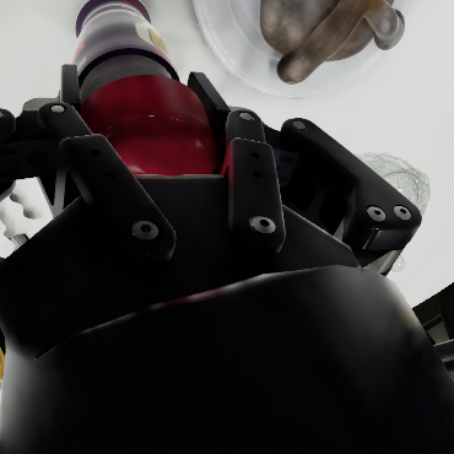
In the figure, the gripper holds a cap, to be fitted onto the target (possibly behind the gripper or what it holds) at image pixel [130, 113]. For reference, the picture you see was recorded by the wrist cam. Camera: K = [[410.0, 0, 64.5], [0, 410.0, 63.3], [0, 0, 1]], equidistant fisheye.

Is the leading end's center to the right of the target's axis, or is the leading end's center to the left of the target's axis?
right
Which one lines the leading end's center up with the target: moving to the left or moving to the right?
left
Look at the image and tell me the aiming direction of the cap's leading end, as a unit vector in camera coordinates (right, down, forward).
[0.02, -0.53, 0.85]
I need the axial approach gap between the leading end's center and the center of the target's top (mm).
14 mm
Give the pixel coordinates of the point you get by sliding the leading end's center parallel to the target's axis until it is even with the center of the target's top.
(135, 111)
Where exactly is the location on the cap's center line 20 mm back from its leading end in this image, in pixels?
(146, 169)
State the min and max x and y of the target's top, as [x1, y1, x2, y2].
[79, 66, 180, 154]
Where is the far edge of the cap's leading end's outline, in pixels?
(148, 174)
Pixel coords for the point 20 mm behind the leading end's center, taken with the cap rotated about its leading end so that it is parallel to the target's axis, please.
(146, 162)
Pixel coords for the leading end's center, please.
(139, 130)
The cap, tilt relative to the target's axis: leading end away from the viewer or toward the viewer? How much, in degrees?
toward, 8°
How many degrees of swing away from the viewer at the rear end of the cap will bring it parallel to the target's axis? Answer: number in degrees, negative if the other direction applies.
-8
